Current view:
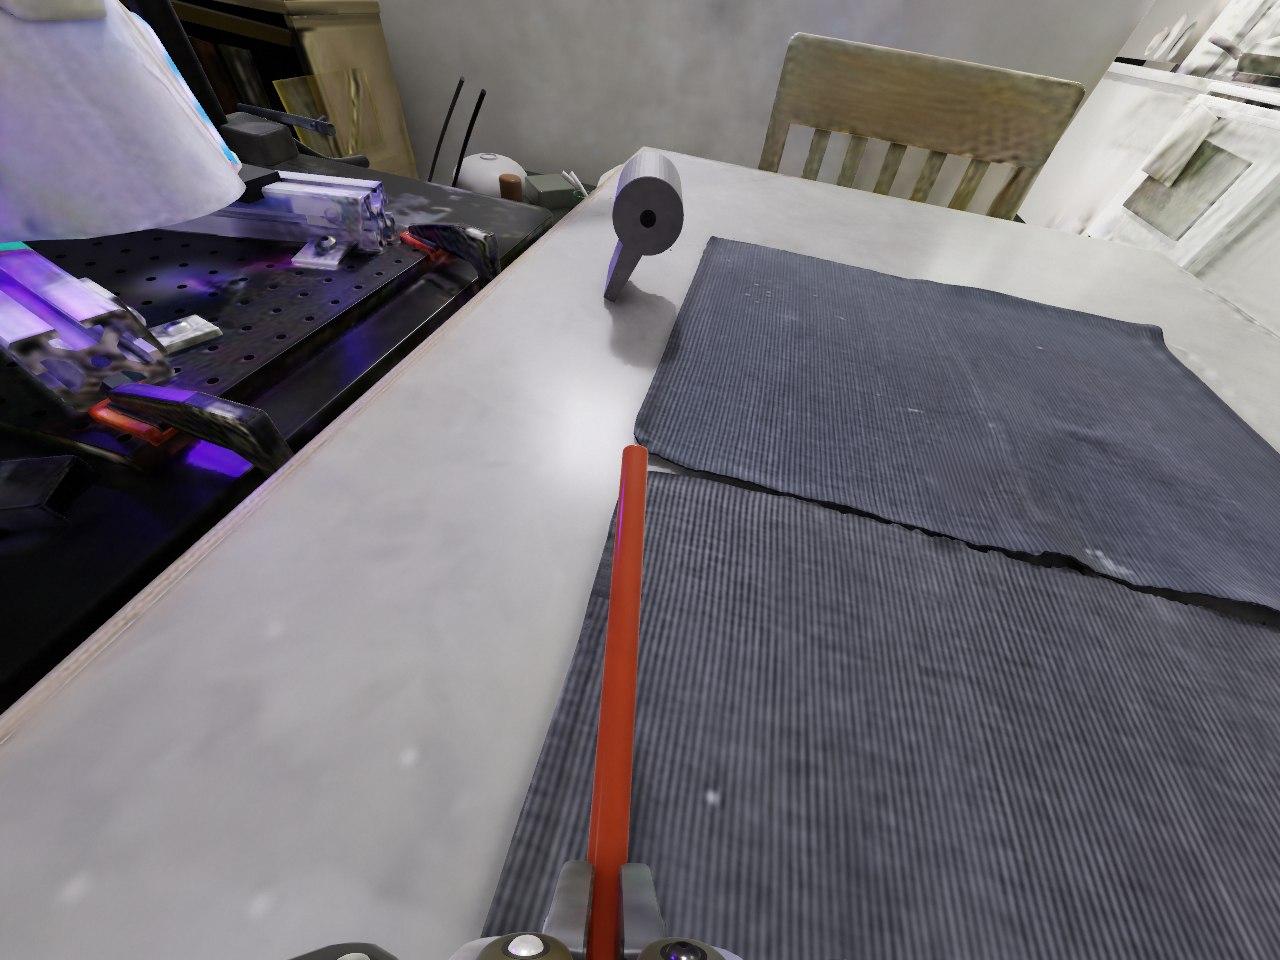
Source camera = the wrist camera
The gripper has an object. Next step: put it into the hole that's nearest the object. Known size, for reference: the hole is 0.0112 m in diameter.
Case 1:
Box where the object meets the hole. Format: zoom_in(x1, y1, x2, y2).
zoom_in(420, 100, 860, 540)
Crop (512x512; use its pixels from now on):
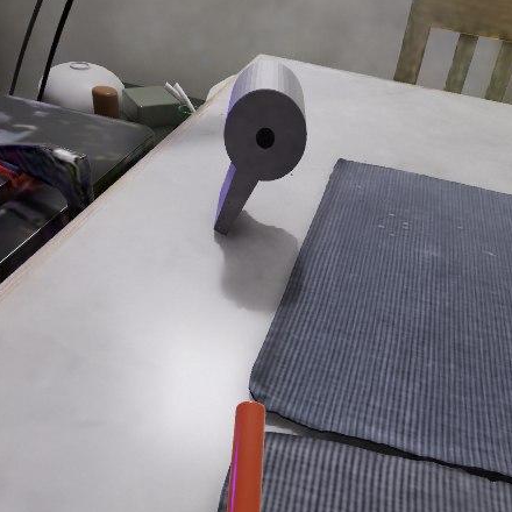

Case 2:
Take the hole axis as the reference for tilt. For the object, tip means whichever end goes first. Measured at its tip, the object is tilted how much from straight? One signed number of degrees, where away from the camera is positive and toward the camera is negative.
-10°

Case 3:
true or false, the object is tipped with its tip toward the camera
true

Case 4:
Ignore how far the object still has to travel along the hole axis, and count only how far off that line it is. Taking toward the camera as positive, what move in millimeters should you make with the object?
-6.3 mm
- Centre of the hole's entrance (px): x=265, y=138
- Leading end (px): x=250, y=409
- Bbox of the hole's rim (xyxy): [255, 127, 274, 148]
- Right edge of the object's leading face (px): x=265, y=410
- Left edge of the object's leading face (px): x=235, y=408
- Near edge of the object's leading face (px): x=251, y=400
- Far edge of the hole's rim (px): x=264, y=148
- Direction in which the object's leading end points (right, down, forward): [0.05, -0.86, 0.50]
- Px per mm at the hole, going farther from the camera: 1.9
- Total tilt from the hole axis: 10°
